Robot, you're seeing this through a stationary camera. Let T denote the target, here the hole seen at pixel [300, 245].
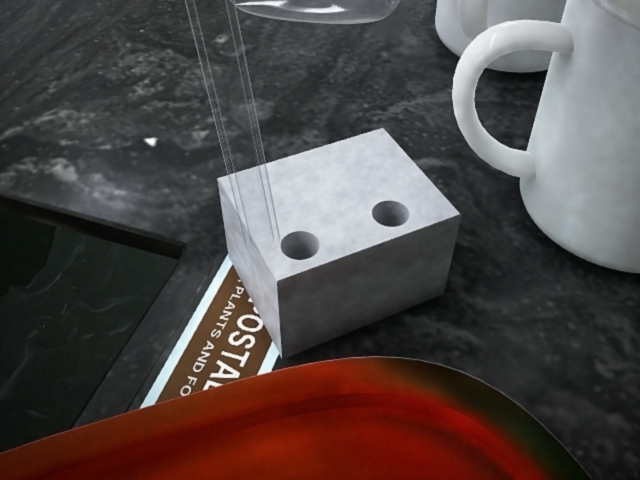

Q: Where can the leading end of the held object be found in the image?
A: (262, 241)
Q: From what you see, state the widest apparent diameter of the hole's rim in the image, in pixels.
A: 39
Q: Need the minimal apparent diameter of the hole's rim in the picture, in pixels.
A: 29
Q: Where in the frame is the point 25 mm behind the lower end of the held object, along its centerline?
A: (247, 172)
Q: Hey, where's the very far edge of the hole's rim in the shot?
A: (298, 231)
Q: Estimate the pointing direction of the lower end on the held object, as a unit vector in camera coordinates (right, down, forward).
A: [0.09, 0.70, 0.71]
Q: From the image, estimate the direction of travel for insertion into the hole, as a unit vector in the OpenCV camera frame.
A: [0.00, 0.68, 0.73]
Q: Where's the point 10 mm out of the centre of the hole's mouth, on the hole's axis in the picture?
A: (299, 220)
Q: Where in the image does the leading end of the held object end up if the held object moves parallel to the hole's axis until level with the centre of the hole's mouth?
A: (263, 251)
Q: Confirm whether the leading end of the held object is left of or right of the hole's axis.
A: Left
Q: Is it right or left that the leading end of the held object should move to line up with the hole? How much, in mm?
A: 10.4 mm right
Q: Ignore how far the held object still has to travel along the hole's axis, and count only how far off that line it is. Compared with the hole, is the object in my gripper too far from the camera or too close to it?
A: It's too close to the camera.
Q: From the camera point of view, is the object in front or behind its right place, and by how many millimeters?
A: In front, 1.7 mm
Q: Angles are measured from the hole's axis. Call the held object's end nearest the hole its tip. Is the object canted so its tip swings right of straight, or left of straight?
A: Right
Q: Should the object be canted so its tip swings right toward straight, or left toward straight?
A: Left
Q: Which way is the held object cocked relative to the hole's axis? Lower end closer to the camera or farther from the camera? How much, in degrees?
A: 1.9° closer
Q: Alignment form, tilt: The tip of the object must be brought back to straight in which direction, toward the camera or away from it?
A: The tip must be brought back 1.9° away from the camera.
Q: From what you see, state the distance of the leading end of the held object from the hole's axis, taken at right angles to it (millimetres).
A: 10.6
